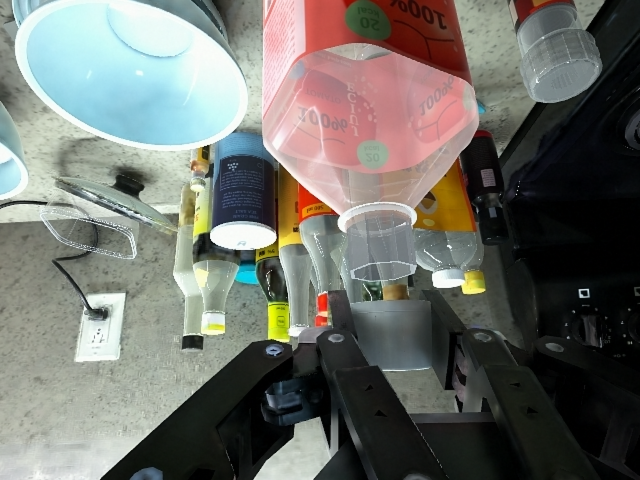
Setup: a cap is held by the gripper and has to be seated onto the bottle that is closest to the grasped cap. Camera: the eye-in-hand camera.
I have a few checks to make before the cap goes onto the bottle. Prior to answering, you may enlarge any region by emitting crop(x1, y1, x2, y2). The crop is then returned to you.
crop(300, 210, 500, 410)
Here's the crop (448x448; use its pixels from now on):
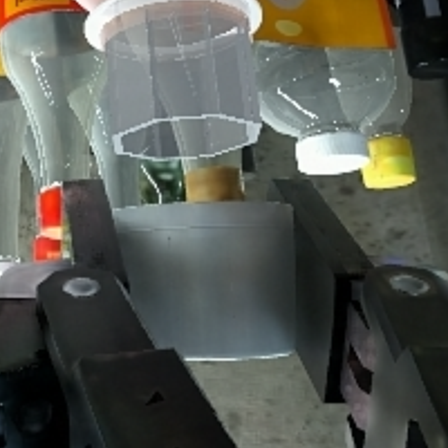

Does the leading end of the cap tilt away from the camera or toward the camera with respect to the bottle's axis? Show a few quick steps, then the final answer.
If it were straight, the cap would be seen about 78° from end-on
It's seen about 85° from end-on
Its back end leans 85 - 78 = 7° away from the camera, so its leading end points toward the camera
Answer: toward

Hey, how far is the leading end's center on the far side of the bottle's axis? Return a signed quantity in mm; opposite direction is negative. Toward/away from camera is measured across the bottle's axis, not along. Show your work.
Leading end at (194,210), bottle at (185,139)
Gap along the axis ≈ 12.8 mm
Pushed straight on, it lands at (186,138)
Its miss has a component of 0.4 px toward the camera
Scale that way ≈ 1.65 px/mm
Offset = 0.4 / 1.65 = 0.2 mm
Answer: -0.2

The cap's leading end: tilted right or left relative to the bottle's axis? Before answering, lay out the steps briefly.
Leading end at (194,210)
20 mm back along its center line: (202,333)
If it were straight, that would be at (207,332)
The difference has a component of 4.8 px left
At about 6.19 px/mm, that's 4.8 / 6.19 = 0.8 mm
Its back end leans asin(0.8 / 20) = 2° that way, so its leading end points right
Answer: right
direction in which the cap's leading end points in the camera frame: [-0.03, -0.97, 0.25]
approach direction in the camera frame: [-0.05, -0.93, 0.37]
